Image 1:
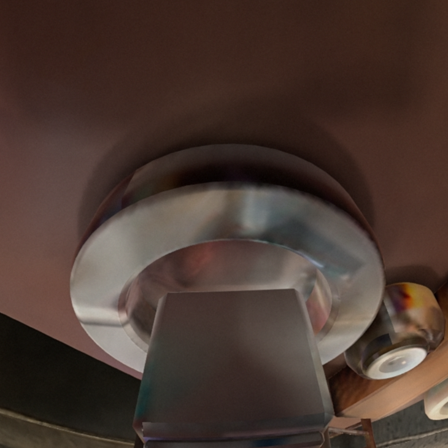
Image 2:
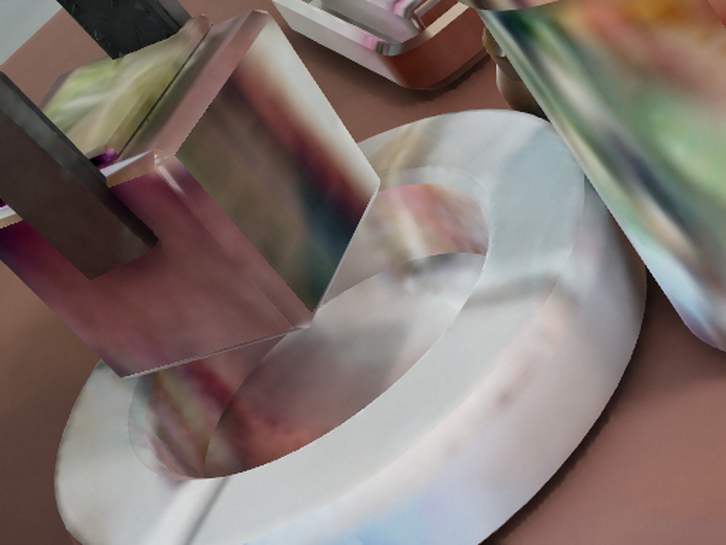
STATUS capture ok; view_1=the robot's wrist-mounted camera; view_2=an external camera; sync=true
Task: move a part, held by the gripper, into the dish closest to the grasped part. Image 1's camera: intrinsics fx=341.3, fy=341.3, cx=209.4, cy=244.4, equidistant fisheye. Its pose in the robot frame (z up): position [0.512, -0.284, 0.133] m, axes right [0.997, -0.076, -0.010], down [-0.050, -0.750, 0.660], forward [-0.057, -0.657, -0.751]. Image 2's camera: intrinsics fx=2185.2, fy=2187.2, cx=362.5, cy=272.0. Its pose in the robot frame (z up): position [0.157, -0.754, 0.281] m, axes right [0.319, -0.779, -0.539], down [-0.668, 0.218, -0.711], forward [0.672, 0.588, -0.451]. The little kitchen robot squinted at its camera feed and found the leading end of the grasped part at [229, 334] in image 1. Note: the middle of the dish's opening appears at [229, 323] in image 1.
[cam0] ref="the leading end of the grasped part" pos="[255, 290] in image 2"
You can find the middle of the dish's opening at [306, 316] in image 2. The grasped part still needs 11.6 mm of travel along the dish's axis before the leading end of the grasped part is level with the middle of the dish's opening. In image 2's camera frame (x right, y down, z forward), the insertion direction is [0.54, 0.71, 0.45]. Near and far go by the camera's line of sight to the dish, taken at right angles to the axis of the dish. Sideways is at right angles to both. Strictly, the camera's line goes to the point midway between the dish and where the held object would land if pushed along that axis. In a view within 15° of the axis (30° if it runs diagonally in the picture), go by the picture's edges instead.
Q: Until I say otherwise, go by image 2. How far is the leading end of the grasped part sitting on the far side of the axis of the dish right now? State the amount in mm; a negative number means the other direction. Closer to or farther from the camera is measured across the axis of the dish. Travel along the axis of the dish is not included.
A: 5.5

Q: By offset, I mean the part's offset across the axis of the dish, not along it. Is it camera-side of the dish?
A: No.

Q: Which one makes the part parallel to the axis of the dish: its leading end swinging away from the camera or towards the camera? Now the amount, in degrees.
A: Away, 2 degrees

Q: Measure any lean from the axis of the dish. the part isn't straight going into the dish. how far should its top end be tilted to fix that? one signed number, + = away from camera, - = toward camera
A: -2°
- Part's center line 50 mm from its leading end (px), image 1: [235, 441]
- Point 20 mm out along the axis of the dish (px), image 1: [230, 359]
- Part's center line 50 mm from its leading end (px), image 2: [135, 140]
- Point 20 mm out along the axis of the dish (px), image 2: [261, 258]
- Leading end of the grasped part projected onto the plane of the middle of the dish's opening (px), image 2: [281, 323]
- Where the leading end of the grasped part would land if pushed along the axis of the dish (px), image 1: [228, 314]

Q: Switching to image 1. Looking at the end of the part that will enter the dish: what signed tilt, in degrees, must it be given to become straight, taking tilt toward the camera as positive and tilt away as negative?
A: 2°

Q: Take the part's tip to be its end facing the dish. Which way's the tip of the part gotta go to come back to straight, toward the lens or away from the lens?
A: Toward
